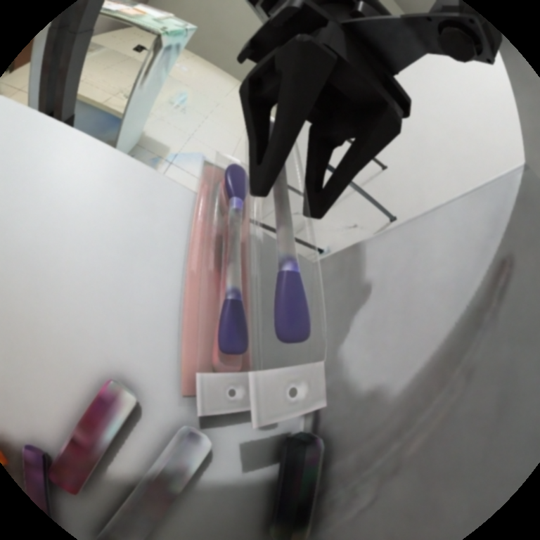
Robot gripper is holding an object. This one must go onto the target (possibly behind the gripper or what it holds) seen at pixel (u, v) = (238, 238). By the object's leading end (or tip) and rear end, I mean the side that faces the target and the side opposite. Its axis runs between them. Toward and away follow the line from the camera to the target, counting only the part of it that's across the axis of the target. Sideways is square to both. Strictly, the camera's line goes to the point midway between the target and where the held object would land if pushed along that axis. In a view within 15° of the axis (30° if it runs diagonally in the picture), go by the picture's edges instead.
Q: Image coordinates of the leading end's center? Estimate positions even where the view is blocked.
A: [278, 227]

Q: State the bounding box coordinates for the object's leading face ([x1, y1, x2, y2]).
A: [244, 112, 324, 427]

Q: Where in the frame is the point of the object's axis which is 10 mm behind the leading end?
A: [290, 218]

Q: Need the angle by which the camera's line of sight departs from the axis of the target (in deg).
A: 43°

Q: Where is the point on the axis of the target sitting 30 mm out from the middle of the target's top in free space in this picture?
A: [266, 216]

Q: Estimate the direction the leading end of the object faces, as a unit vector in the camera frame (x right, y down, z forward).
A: [-0.57, 0.30, 0.77]

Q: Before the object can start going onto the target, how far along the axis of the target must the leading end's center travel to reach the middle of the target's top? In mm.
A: 37 mm

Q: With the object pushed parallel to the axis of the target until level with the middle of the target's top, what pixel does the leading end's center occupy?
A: [240, 253]

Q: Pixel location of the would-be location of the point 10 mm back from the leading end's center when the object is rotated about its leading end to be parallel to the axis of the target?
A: [291, 218]

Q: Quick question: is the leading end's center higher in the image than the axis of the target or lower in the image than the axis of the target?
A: lower

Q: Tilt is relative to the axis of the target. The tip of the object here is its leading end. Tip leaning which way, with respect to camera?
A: Away from the camera.

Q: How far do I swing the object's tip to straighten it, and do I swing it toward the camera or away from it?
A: 5°, toward the camera

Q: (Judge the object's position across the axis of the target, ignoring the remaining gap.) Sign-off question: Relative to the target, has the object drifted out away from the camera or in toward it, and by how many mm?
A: In toward the camera, 6 mm

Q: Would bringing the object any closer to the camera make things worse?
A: Yes

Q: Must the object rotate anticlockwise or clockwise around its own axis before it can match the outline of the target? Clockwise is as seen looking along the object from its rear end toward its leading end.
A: clockwise

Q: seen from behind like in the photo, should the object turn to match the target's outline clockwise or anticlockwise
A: clockwise
